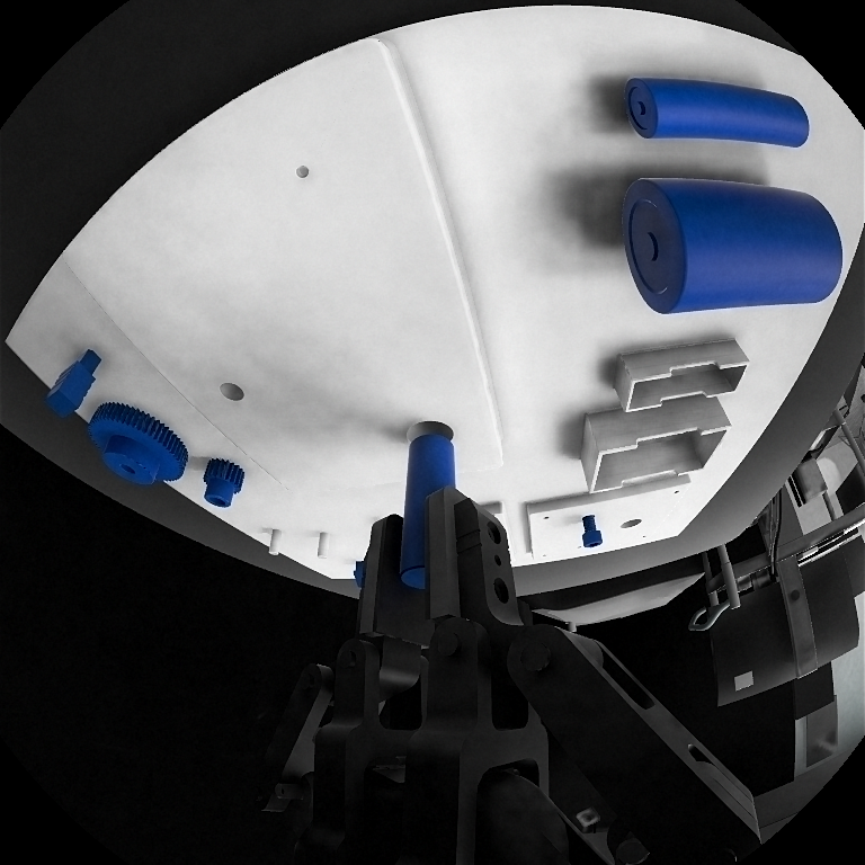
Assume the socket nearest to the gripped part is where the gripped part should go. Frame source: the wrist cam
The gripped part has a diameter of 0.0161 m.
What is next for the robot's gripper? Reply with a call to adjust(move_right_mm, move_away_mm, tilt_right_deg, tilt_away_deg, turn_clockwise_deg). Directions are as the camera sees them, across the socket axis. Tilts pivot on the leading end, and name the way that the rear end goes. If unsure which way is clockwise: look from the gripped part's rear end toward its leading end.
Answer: adjust(-0.5, 0.3, 1, 11, 0)
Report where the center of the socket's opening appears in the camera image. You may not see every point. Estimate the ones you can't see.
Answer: (430, 435)
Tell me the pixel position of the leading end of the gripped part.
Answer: (431, 449)
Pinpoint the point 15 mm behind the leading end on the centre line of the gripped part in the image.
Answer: (431, 482)
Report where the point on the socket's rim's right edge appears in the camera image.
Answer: (453, 435)
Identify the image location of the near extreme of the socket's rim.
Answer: (430, 421)
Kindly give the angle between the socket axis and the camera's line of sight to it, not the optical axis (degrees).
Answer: 54.6°
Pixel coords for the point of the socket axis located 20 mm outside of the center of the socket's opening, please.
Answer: (430, 484)
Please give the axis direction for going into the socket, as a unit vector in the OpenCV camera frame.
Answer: [-0.01, -0.81, 0.59]
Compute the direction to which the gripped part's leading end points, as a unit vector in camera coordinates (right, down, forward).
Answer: [0.01, -0.68, 0.73]
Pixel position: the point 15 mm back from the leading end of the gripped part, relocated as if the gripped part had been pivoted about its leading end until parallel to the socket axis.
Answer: (432, 487)
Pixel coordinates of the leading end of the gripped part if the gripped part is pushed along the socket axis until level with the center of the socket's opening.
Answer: (431, 434)
